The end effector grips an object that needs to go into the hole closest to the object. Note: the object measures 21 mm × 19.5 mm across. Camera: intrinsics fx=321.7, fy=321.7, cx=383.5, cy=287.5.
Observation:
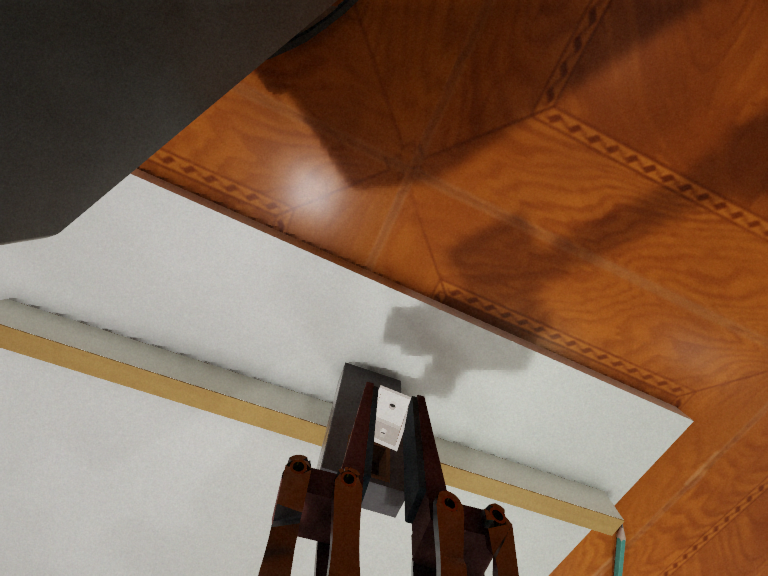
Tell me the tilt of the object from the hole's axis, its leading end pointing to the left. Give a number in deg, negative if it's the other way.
-5.2
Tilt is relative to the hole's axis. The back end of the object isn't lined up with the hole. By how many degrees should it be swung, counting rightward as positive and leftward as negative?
+5.2°
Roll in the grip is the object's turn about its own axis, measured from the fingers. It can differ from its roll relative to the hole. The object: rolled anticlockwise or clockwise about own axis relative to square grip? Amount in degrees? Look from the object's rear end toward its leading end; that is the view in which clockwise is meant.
12.3° clockwise
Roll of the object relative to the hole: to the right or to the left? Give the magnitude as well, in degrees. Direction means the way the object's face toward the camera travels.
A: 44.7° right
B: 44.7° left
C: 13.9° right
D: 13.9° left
D
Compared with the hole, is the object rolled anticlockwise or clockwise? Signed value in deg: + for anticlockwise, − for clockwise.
-13.9
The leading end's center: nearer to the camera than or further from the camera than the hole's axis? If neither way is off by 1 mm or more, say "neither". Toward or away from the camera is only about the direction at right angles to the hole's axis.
neither
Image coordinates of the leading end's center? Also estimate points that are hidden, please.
(383, 432)
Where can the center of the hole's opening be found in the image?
(368, 456)
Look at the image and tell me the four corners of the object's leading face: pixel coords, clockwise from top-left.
(371, 415), (403, 428), (396, 451), (361, 436)
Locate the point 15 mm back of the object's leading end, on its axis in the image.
(390, 411)
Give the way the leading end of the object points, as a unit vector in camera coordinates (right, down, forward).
[-0.27, 0.92, 0.29]
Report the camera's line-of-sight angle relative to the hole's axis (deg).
46.2
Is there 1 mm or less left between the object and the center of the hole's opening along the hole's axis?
No
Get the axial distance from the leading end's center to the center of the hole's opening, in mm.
20.9
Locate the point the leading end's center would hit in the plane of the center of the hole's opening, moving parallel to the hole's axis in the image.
(370, 458)
